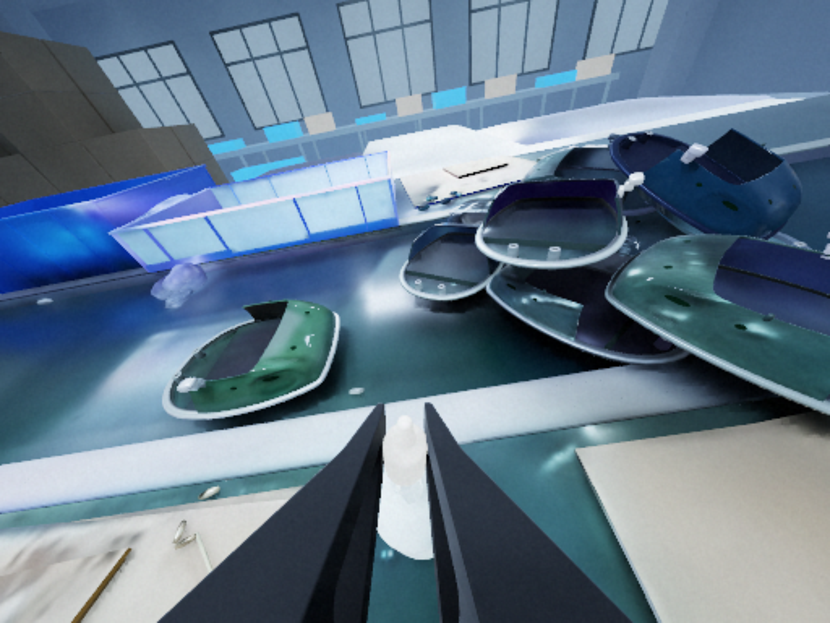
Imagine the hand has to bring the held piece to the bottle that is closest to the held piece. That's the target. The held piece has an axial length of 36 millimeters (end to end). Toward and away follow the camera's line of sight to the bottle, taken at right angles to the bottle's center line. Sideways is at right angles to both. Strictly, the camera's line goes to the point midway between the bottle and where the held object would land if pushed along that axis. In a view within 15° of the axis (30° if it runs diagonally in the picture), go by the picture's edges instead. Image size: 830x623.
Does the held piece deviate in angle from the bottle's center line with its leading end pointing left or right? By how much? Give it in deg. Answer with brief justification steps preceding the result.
Leading end at (405, 461)
30 mm back along its center line: (402, 428)
If it were straight, that would be at (389, 430)
The difference has a component of 12.6 px right
At about 3.18 px/mm, that's 12.6 / 3.18 = 4.0 mm
Its rear end leans asin(4.0 / 30) = 8° that way, so its leading end points left
So: 8° left

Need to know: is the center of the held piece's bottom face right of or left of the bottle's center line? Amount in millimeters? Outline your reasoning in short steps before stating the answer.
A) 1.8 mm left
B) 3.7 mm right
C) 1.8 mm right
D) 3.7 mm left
Leading end at (405, 461), bottle at (403, 477)
Gap along the axis ≈ 17.8 mm
Pushed straight on, it lands at (412, 475)
Its miss has a component of 8.8 px right
Scale that way ≈ 2.36 px/mm
Offset = 8.8 / 2.36 = 3.7 mm
So: B
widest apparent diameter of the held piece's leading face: 47 px
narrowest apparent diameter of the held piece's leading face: 42 px
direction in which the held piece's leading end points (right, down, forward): [0.00, 0.76, 0.65]
